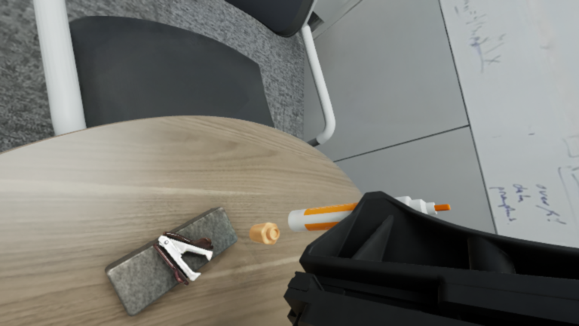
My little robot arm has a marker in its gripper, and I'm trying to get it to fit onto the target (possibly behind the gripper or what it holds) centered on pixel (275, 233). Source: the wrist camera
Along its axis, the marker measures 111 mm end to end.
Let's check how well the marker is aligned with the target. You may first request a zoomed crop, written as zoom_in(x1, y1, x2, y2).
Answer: zoom_in(230, 190, 330, 290)
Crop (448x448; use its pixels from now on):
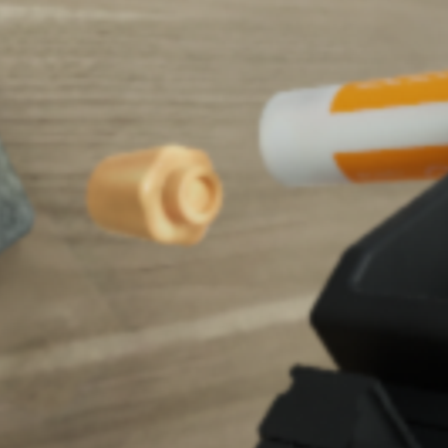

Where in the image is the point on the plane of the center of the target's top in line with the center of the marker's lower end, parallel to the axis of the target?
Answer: (247, 140)

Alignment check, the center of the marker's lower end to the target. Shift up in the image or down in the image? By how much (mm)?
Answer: down, 10.1 mm

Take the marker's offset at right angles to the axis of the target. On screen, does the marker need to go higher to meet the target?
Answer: No

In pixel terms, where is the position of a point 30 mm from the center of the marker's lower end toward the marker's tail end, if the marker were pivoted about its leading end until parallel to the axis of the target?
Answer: (407, 134)

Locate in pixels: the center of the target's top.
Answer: (202, 195)

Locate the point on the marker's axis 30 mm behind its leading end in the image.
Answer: (421, 127)

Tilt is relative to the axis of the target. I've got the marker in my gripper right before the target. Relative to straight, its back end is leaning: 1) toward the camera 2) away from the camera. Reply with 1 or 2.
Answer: 2

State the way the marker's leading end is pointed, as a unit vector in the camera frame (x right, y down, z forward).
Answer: [-0.76, 0.23, 0.61]

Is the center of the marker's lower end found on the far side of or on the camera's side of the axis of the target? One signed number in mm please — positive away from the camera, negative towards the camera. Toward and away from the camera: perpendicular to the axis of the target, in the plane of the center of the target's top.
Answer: 11.4

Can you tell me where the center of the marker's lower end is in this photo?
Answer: (287, 139)
